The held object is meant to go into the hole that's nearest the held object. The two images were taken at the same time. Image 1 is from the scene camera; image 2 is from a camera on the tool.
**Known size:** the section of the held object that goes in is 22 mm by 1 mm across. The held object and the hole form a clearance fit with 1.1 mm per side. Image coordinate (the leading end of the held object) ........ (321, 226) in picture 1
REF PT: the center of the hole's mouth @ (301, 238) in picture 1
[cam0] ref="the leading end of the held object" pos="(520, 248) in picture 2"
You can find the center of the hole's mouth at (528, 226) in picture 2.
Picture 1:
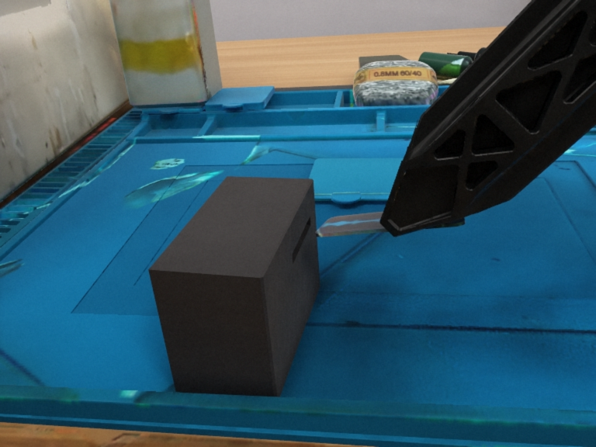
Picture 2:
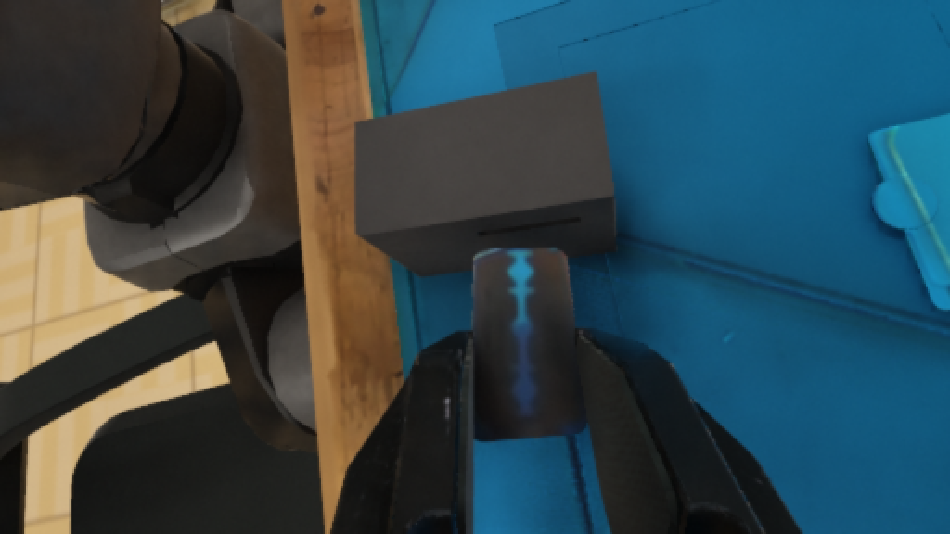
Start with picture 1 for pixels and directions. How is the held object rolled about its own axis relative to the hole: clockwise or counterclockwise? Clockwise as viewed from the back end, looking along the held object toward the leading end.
clockwise

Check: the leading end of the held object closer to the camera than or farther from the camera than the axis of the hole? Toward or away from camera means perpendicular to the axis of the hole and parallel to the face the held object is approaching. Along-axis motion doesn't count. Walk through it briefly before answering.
Picture 1: leading end at (321, 226), hole at (301, 238)
Picture 2: leading end at (520, 248), hole at (528, 226)
Let g be the gap along the axis, d the offset away from picture 1's camera, and s the offset downward in picture 1
s ≈ -3.9 mm
In picture 1 it looks 5.6 mm out along the axis: 0.97 g + 0.23 d = 5.6
In picture 2 it looks -2.2 mm across the axis (right is positive): 0.93 d - 0.37 s = -2.2
Solving: g = 6.7 mm, d = -3.9 mm
So: closer

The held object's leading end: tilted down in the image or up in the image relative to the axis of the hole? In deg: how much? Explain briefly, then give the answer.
Leading end at (321, 226)
10 mm back along its center line: (354, 223)
If it were straight, that would be at (355, 228)
The difference has a component of 4.5 px up in the image
At about 3.45 px/mm, that's 4.5 / 3.45 = 1.3 mm
Its back end leans asin(1.3 / 10) = 7° that way, so its leading end points down in the image
So: 7° down

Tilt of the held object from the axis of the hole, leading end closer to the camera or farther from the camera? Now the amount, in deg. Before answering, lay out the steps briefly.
If it were straight, the held object would be seen about 79° from end-on
It's seen about 73° from end-on
Its back end leans 79 - 73 = 6° closer to the camera, so its leading end points farther from the camera
So: 6° farther
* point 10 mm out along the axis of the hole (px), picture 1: (334, 240)
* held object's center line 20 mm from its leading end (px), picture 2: (523, 335)
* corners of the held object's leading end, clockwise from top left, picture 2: (476, 247), (564, 247), (563, 249), (476, 249)
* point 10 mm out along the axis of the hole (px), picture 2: (532, 268)
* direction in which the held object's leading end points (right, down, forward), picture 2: [0.00, -0.91, 0.42]
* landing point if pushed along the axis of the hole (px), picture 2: (517, 220)
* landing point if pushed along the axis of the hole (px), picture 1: (299, 225)

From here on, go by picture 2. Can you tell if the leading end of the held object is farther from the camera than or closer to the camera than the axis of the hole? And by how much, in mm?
5.1 mm closer

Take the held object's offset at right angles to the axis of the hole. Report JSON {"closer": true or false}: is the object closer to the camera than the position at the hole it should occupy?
{"closer": true}
